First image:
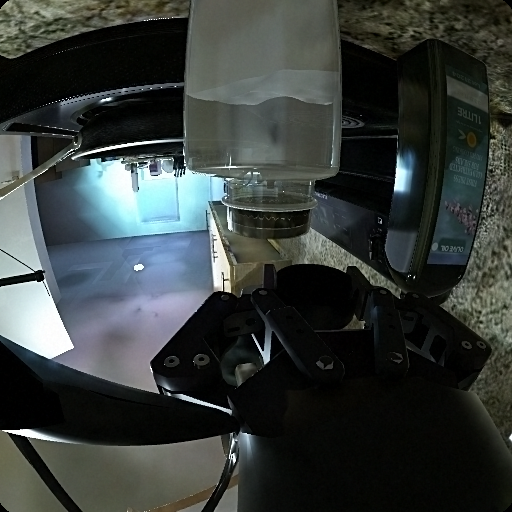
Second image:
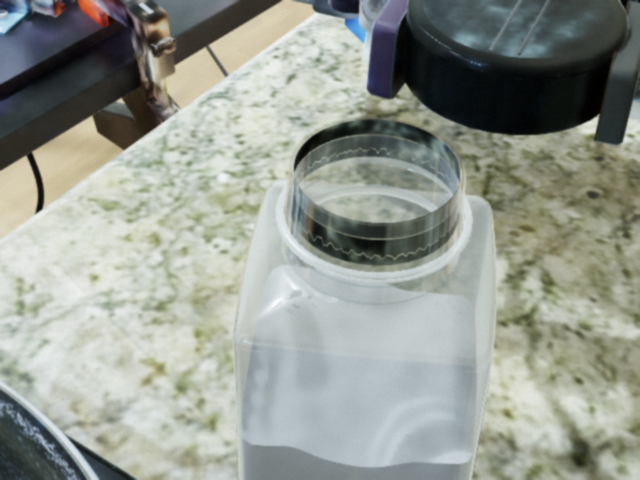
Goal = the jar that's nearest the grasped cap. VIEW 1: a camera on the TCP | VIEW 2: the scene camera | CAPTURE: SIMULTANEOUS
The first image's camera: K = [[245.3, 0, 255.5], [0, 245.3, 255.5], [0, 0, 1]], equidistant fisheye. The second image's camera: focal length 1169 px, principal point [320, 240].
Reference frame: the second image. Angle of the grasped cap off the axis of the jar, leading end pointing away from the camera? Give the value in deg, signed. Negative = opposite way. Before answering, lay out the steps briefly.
Leading end at [508, 74]
10 mm back along its center line: [512, 40]
If it were straight, that would be at [513, 41]
The difference has a component of 0.3 px farther from the camera
At about 2.1 px/mm, that's 0.3 / 2.1 = 0.1 mm
Its tail end leans asin(0.1 / 10) = 1° that way, so its leading end points closer to the camera
=> -1
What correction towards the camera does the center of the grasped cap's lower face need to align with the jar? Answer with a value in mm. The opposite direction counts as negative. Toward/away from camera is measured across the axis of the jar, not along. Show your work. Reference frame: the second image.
The second image: leading end at [508, 74], jar at [377, 168]
The first image: leading end at [316, 281], jar at [268, 226]
Let g be the gap along the axis, d the offset away from the second image's camera, and s the offset to the right in the second image
s ≈ 31.7 mm
In the second image it looks 26.3 mm out along the axis: 0.79 g + 0.62 d - 0.04 s = 26.3
In the first image it looks 32.5 mm out along the axis: 0.96 g + 0.27 d + 0.05 s = 32.5
Solving: g = 30.7 mm, d = 5.3 mm
=> +5.3
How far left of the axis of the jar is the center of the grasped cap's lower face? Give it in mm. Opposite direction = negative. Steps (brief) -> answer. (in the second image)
Leading end at [508, 74], jar at [377, 168]
Gap along the axis ≈ 30.8 mm
Pushed straight on, it lands at [493, 168]
Its miss has a component of 115.8 px right
Scale that way ≈ 3.65 px/mm
Offset = 115.8 / 3.65 = 31.7 mm
=> -31.7
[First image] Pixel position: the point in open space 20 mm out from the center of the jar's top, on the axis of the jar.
[268, 257]
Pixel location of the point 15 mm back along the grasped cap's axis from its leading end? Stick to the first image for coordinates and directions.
[313, 302]
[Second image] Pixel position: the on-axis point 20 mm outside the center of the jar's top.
[381, 108]
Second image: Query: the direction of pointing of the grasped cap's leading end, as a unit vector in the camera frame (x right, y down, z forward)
[-0.01, 0.76, 0.65]
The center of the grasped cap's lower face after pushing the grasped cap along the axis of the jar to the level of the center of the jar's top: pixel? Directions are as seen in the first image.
[322, 233]
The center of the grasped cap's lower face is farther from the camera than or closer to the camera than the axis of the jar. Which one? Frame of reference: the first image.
Closer
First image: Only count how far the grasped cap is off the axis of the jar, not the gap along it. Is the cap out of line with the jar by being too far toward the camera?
Yes
